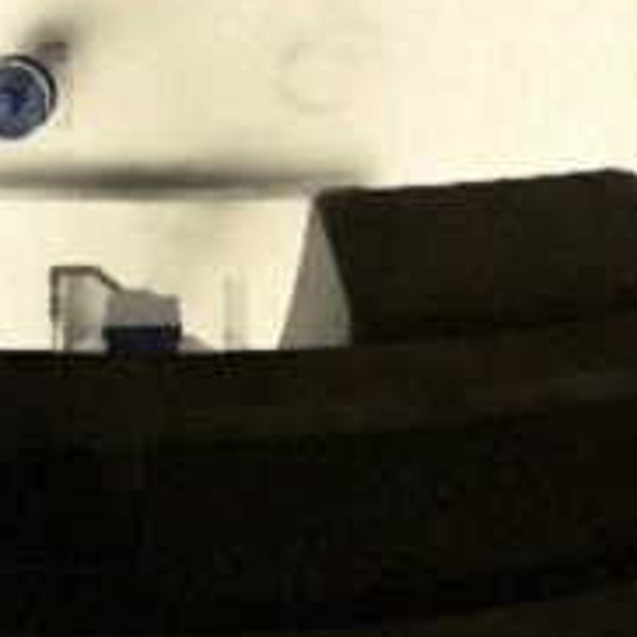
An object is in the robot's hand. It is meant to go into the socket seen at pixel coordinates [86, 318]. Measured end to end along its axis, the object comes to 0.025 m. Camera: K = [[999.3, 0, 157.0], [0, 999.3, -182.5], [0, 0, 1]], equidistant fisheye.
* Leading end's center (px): x=144, y=333
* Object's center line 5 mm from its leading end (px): x=143, y=343
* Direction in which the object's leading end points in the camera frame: [-0.01, 0.17, 0.99]
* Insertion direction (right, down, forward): [0.00, 0.14, 0.99]
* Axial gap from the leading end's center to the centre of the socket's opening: 17.6 mm
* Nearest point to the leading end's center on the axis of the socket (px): x=79, y=352
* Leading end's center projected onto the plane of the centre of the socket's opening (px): x=145, y=301
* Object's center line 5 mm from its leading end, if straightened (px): x=143, y=344
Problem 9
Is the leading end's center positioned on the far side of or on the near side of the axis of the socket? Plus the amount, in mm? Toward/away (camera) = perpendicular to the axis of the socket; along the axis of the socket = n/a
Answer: 5.2 mm to the near side
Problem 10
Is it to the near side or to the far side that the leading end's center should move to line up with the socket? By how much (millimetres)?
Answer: 5.2 mm to the far side
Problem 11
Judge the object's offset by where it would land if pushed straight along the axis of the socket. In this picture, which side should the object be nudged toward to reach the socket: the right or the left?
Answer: It should be nudged toward the left.
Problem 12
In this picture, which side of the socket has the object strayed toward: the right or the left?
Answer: It has strayed toward the right.
